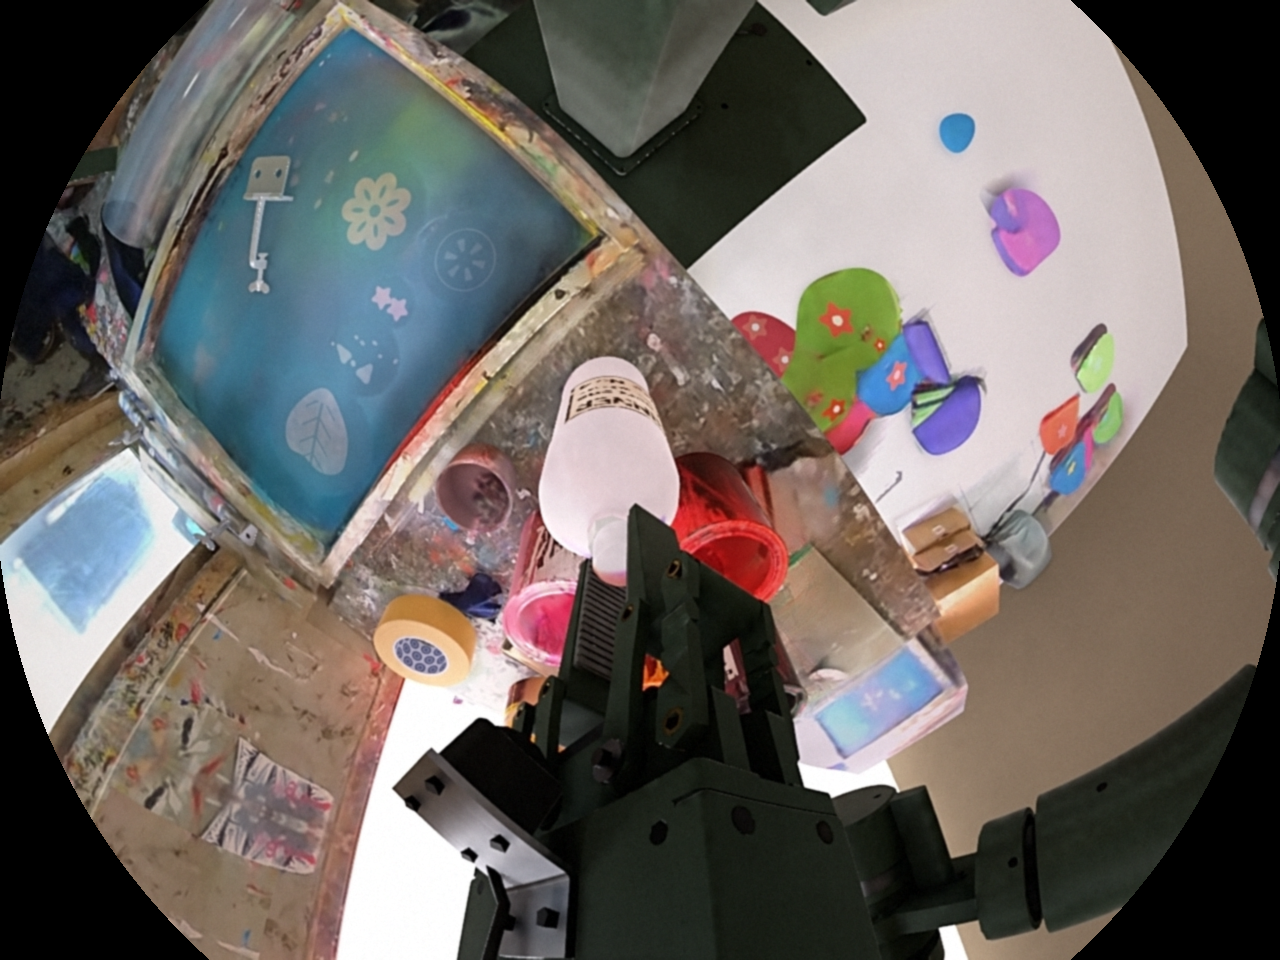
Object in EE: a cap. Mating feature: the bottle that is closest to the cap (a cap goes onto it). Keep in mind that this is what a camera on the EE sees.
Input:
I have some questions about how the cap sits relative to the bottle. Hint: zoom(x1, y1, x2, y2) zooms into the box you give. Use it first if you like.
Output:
zoom(560, 490, 680, 610)
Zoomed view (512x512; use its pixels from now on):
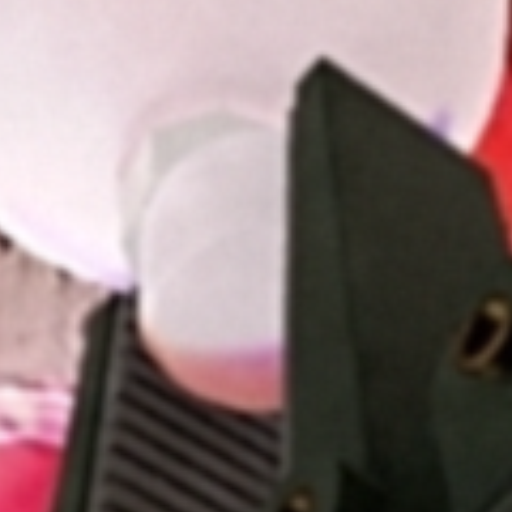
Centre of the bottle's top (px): (220, 250)
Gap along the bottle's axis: 5.6 mm
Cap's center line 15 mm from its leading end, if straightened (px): (278, 317)

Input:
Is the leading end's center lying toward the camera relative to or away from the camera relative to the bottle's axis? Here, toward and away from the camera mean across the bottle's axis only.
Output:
Toward
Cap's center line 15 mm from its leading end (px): (273, 315)
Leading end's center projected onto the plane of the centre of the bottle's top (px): (267, 202)
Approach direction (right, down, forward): [-0.09, -0.46, 0.88]

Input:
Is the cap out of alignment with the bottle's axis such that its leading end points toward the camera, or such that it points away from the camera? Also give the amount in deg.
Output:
Away, 1°

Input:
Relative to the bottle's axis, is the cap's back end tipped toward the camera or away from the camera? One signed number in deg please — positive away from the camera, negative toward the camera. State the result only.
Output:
-1

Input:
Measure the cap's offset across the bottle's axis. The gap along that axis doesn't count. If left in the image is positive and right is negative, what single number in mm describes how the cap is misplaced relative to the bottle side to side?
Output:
-5.6 mm
